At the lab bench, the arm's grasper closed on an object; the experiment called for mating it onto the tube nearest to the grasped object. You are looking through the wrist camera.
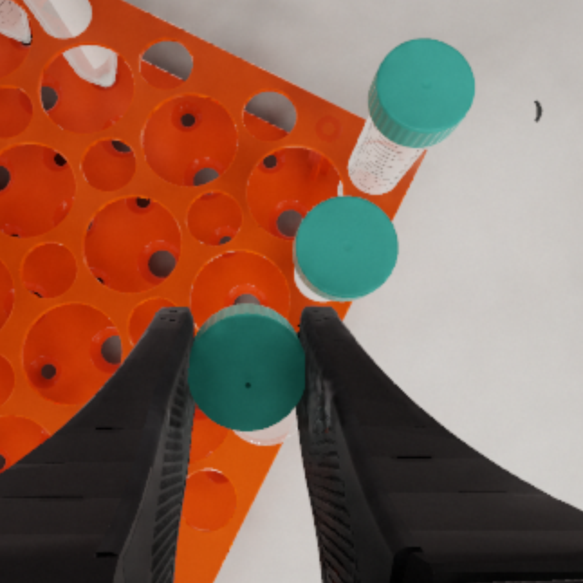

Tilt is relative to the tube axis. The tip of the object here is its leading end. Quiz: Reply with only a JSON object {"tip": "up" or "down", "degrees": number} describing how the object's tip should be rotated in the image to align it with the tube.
{"tip": "down", "degrees": 11}

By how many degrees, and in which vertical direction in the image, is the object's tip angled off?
11° up

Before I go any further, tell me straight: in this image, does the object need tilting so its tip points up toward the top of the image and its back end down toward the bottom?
No

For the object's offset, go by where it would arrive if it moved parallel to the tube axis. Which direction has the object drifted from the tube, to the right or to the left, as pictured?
It has drifted to the left.

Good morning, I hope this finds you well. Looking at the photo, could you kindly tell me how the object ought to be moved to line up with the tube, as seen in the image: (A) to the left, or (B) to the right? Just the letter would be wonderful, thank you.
B

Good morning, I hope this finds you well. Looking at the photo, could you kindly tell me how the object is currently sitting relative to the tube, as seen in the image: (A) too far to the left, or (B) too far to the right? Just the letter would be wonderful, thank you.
A

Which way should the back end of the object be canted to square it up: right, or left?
It should be canted left.

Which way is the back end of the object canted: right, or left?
It's canted right.

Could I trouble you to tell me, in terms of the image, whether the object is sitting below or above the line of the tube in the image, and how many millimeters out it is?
Above, 8.3 mm

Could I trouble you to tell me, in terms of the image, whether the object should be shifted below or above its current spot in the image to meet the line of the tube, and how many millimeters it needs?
Below, 8.3 mm

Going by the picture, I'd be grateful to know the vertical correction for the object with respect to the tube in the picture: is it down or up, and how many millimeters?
Down, 8.3 mm
